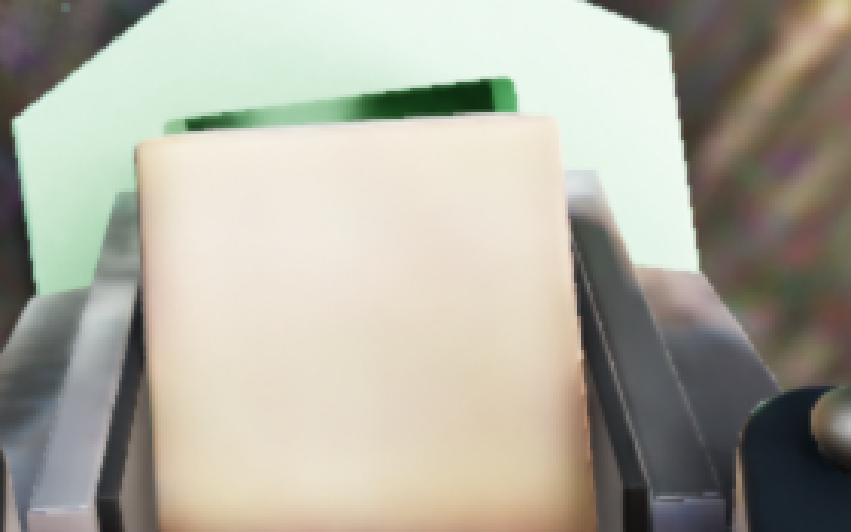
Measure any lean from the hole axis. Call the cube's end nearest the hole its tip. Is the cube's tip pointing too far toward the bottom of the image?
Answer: Yes
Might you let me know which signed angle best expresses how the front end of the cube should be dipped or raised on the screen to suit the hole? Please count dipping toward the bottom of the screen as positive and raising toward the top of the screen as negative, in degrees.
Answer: -7.8°
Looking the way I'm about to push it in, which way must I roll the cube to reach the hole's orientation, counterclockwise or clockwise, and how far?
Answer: Counterclockwise, 3.8°.
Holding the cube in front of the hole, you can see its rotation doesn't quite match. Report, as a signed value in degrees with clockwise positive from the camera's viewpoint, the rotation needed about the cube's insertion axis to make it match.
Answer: -3.8 degrees
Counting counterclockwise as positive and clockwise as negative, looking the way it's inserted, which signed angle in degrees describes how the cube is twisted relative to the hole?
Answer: -3.8°
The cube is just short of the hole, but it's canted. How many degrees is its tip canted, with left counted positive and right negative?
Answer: -1.7°
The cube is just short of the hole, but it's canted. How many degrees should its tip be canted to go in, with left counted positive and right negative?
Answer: +1.7°
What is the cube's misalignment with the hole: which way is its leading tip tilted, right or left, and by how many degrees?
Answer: Right, 1.7 degrees
